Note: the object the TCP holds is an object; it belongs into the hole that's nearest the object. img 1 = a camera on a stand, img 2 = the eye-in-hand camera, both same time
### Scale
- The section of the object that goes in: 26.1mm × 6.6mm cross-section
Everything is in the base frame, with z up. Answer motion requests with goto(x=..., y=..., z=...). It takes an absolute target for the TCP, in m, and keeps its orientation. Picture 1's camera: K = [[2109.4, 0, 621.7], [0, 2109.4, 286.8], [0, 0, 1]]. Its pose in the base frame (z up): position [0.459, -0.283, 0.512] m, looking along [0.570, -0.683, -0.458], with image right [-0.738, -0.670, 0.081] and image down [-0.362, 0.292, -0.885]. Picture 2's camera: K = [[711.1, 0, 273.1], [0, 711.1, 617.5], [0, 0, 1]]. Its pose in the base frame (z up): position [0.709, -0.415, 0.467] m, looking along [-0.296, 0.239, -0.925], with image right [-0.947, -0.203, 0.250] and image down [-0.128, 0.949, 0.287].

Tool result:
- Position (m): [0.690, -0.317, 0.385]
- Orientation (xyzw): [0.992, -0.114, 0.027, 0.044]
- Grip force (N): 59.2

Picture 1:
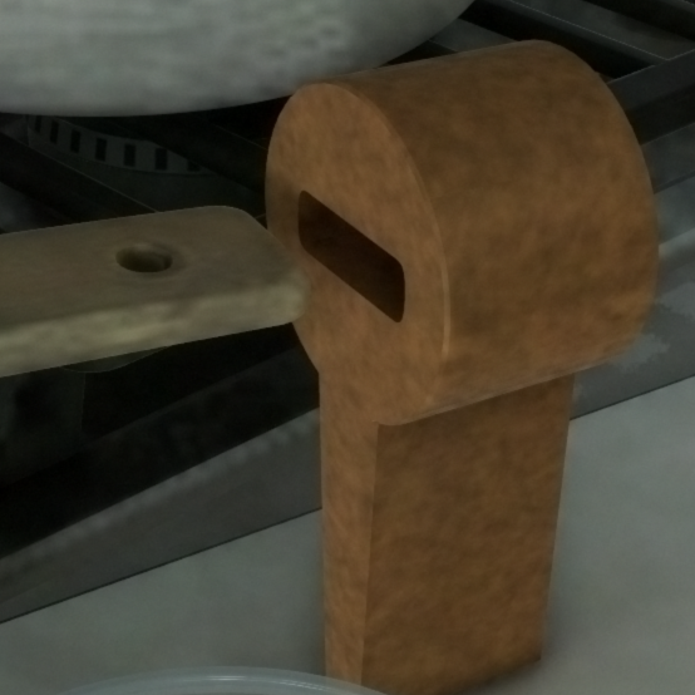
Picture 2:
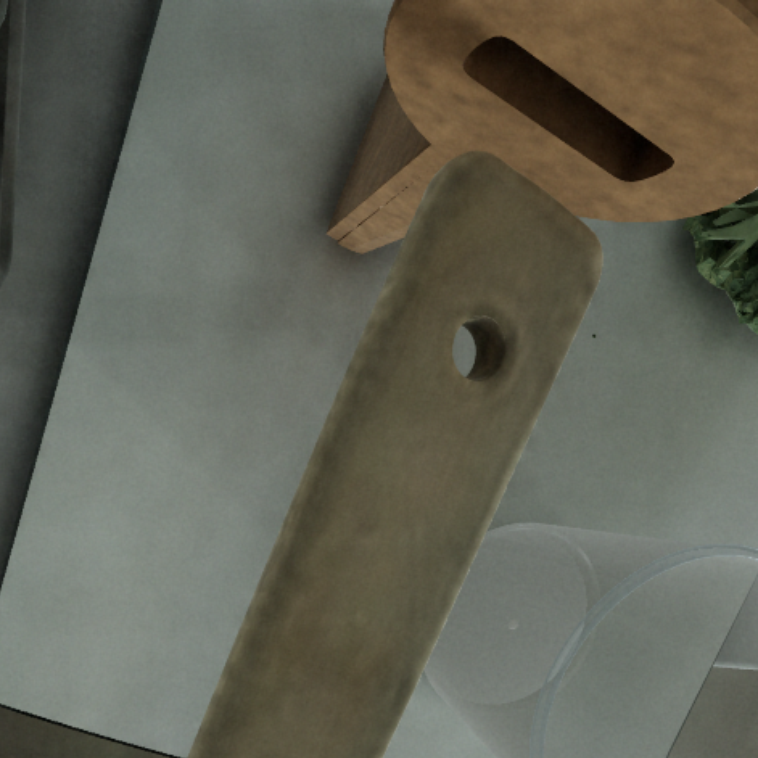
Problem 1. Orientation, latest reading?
[0.992, -0.114, 0.027, 0.044]

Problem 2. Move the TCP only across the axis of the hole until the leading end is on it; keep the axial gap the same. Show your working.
Now at [0.690, -0.317, 0.385]
Move by [-0.001, 0.000, -0.002]
x: 0.690 - 0.001 = 0.689
y: -0.317 + 0.000 = -0.317
z: 0.385 - 0.002 = 0.383
So: goto(x=0.689, y=-0.317, z=0.383)
